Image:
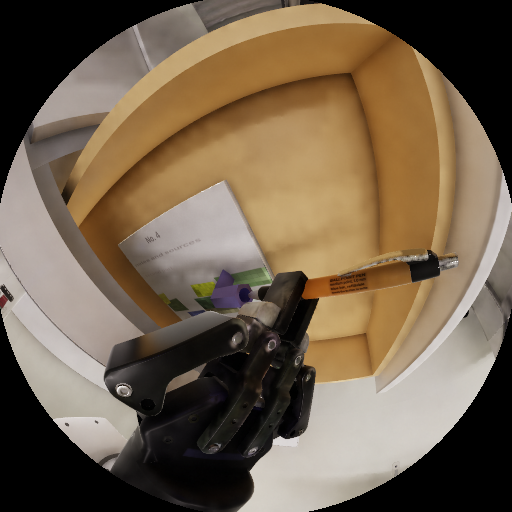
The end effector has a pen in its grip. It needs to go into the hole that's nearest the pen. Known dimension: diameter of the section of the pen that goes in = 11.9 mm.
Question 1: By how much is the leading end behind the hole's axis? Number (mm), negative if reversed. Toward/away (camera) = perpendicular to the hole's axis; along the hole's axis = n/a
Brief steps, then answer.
Leading end at (249, 295), hole at (245, 295)
Gap along the axis ≈ 9.1 mm
Pushed straight in, it lands at (242, 296)
Its miss has a component of 2.5 px toward the viewer
Scale that way ≈ 0.9 px/mm
Offset = 2.5 / 0.9 = 2.8 mm
Answer: -2.8
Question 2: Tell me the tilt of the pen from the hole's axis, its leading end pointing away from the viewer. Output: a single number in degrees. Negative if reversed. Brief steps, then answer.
If it were straight, the pen would be seen about 42° from end-on
It's seen about 38° from end-on
Its rear end leans 42 - 38 = 4° toward the viewer, so its leading end points away from the viewer
Answer: 4
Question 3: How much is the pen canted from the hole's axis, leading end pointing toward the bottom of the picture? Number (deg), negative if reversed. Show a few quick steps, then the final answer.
Leading end at (249, 295)
50 mm back along its center line: (300, 290)
If it were straight, that would be at (302, 287)
The difference has a component of 1.9 px toward the bottom of the picture
At about 1.61 px/mm, that's 1.9 / 1.61 = 1.2 mm
Its rear end leans asin(1.2 / 50) = 1° that way, so its leading end points toward the top of the picture
Answer: -1
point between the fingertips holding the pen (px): (299, 283)
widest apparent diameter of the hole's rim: 15 px
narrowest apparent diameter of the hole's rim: 12 px
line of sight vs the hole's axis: 40°
